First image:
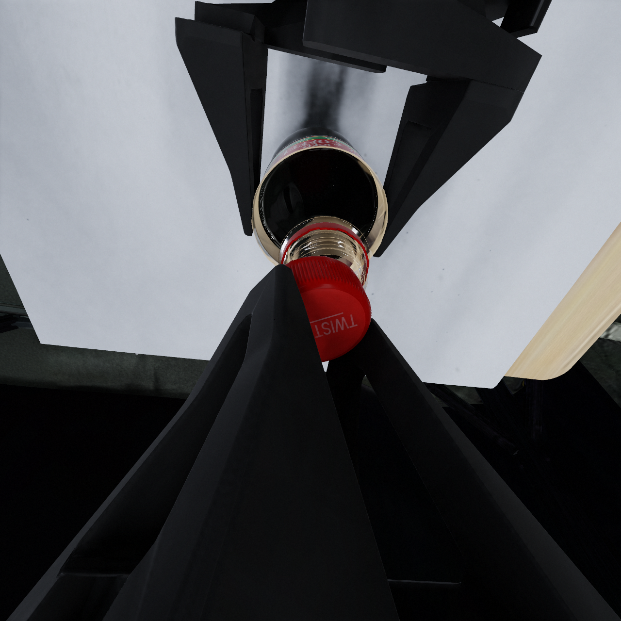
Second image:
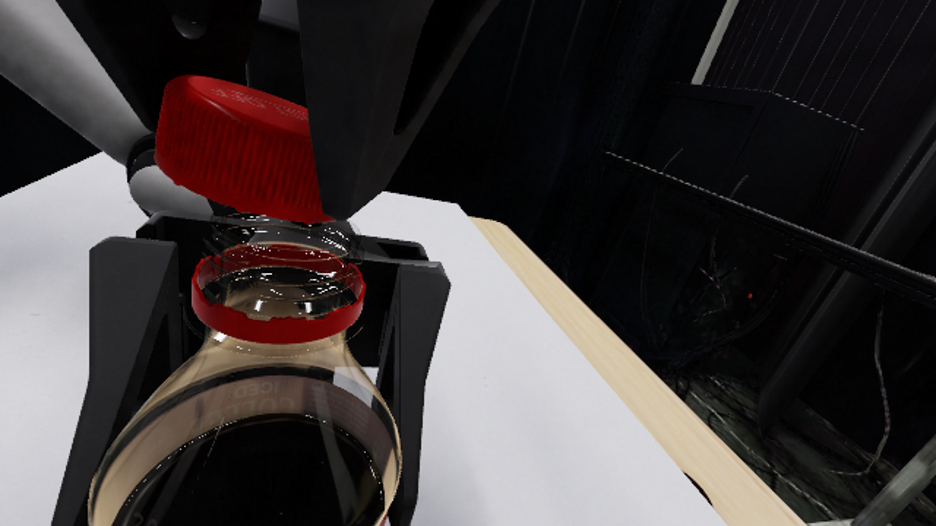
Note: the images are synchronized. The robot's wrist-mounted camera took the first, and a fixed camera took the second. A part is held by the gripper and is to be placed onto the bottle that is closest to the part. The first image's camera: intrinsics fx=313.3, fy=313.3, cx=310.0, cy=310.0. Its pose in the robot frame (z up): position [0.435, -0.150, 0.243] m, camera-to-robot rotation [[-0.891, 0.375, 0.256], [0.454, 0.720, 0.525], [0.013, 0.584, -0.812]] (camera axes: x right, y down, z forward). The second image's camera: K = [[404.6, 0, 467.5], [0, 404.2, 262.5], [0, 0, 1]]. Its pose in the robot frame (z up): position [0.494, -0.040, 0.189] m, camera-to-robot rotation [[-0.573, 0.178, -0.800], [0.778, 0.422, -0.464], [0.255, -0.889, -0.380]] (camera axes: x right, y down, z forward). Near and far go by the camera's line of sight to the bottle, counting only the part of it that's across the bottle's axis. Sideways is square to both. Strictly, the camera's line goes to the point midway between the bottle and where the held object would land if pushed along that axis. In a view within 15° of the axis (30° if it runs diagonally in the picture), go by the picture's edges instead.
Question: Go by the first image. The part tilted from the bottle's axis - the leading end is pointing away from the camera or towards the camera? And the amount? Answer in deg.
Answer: 3 degrees towards

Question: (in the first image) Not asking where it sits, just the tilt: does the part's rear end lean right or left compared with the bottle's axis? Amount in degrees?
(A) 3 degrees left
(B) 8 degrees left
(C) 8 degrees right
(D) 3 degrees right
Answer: C

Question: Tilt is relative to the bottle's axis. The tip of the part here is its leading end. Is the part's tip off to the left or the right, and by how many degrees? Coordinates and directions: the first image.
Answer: The left, 8°
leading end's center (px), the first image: [311, 300]
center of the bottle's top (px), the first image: [326, 287]
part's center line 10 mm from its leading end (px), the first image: [317, 322]
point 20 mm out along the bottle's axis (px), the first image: [330, 327]
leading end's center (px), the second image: [264, 183]
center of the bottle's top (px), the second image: [291, 223]
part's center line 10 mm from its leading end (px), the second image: [278, 126]
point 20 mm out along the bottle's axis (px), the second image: [302, 109]
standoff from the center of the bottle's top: 6.9 mm
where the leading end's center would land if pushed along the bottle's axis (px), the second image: [261, 221]
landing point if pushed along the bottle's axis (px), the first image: [311, 288]

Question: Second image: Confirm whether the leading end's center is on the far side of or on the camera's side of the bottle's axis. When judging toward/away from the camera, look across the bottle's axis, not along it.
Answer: camera's side
